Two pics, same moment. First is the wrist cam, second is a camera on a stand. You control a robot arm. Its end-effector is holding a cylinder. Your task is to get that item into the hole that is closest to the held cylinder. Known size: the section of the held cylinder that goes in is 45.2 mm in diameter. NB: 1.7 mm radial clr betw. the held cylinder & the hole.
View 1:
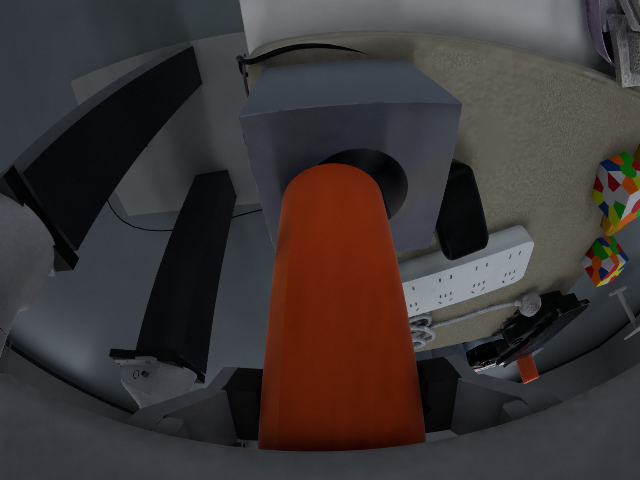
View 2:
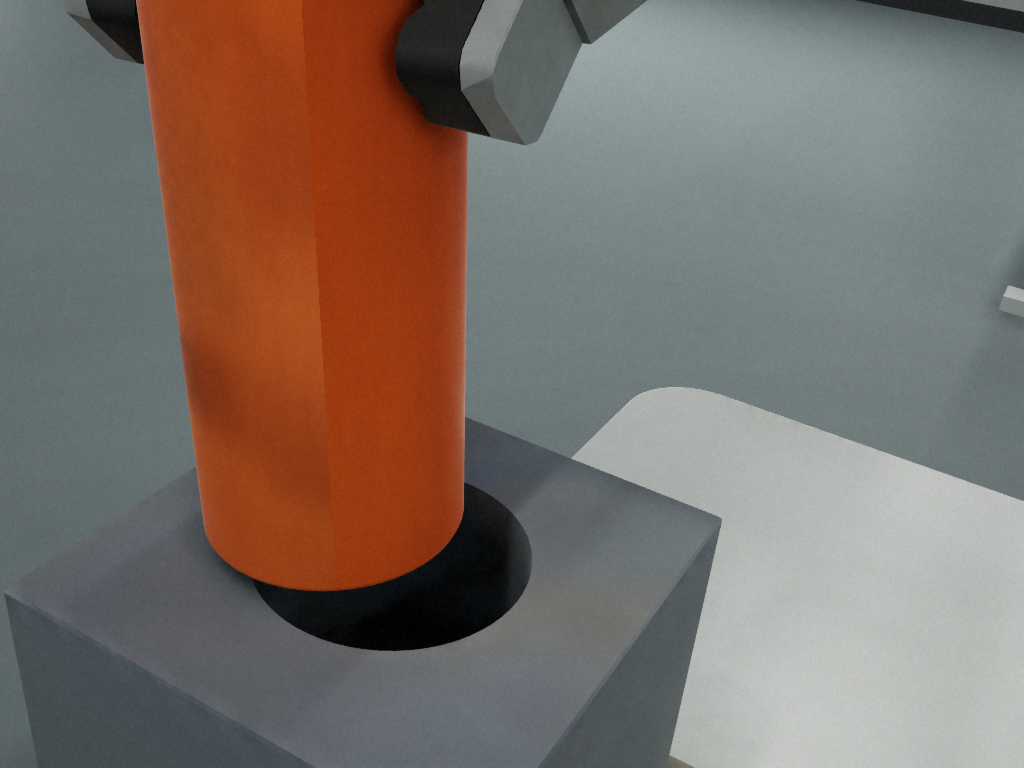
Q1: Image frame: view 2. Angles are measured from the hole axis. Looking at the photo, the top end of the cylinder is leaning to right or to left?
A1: left

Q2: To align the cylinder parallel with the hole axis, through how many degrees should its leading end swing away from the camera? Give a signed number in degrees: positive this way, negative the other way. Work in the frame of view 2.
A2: 2

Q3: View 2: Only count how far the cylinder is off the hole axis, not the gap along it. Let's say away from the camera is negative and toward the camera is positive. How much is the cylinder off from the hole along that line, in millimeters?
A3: -6.0 mm

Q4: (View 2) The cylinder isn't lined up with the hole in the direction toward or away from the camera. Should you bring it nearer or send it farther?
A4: Nearer
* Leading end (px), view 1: (332, 204)
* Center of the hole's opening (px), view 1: (356, 194)
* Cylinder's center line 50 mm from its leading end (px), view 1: (337, 301)
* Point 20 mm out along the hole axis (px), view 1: (364, 224)
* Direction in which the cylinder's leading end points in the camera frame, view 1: [0.00, -0.74, 0.68]
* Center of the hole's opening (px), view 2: (392, 551)
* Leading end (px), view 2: (335, 509)
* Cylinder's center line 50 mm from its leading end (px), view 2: (320, 246)
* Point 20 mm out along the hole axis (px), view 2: (397, 457)
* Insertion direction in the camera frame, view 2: [-0.09, 0.86, 0.51]
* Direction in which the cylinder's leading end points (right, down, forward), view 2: [-0.03, 0.87, 0.49]
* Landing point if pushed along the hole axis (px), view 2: (335, 528)
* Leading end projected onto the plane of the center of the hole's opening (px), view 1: (331, 198)

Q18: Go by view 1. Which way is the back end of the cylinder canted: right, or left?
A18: It's canted left.

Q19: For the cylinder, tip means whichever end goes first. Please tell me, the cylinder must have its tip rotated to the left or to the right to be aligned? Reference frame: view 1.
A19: To the left.

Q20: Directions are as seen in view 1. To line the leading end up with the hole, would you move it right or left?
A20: Right
